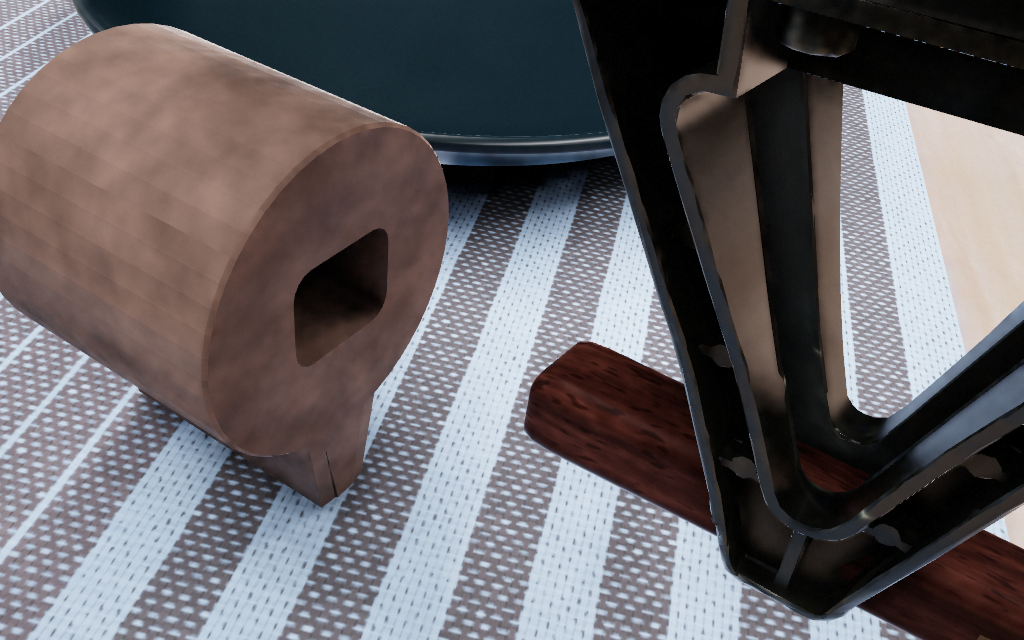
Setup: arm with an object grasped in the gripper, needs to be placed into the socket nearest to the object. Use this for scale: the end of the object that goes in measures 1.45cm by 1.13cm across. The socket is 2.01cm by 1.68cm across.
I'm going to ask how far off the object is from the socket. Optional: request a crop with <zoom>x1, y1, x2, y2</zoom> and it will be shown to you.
<zoom>210, 20, 830, 640</zoom>
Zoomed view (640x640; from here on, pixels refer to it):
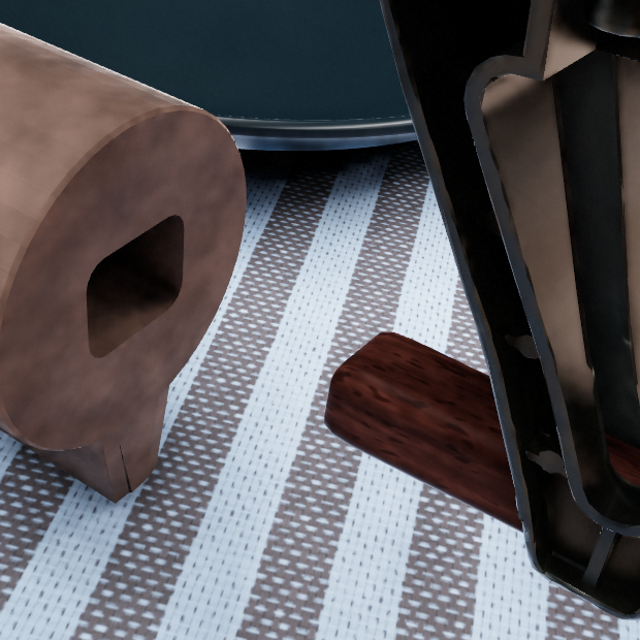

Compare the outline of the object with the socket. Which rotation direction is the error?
Clockwise

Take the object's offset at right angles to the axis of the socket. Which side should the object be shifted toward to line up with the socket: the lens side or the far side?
the lens side

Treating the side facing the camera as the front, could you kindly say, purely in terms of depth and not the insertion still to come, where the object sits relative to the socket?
Behind it
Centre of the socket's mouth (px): [137, 286]
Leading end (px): [350, 375]
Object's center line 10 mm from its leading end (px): [418, 409]
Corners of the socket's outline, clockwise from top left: [85, 270], [184, 206], [182, 299], [89, 367]
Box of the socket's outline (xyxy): [85, 206, 184, 367]
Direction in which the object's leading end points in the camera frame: [-0.83, -0.40, 0.40]
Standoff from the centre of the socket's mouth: 33.3 mm
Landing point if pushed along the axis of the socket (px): [151, 272]
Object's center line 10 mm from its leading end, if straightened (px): [418, 410]
